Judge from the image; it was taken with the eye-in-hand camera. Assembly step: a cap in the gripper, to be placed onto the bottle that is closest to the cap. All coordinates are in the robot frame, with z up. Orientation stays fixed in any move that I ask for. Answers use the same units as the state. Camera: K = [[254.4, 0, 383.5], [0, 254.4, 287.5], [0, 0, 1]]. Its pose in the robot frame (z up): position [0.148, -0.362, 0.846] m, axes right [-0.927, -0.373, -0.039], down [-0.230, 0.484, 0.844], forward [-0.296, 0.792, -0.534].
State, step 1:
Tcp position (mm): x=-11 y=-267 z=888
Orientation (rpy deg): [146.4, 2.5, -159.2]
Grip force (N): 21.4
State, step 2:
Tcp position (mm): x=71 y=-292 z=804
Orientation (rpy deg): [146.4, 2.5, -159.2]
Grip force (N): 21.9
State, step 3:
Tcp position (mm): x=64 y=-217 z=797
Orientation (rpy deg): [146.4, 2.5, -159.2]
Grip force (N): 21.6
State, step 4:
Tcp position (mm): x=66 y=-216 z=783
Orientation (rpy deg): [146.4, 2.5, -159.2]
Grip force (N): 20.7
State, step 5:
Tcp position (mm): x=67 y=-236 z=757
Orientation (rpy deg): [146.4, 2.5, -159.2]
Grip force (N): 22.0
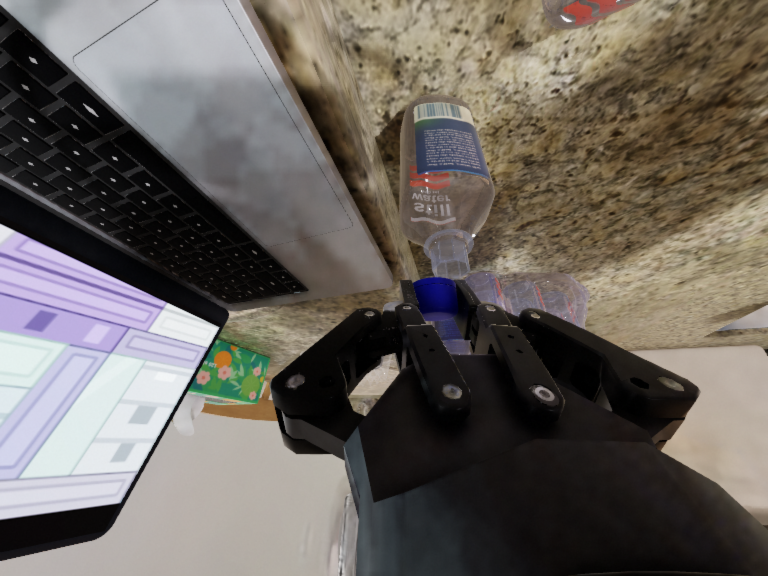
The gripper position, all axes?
x=67 y=-236 z=757
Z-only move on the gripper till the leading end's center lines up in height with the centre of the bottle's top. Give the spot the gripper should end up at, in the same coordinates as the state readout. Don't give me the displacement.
x=67 y=-236 z=750
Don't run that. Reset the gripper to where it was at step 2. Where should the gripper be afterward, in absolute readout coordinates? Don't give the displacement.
x=71 y=-292 z=804
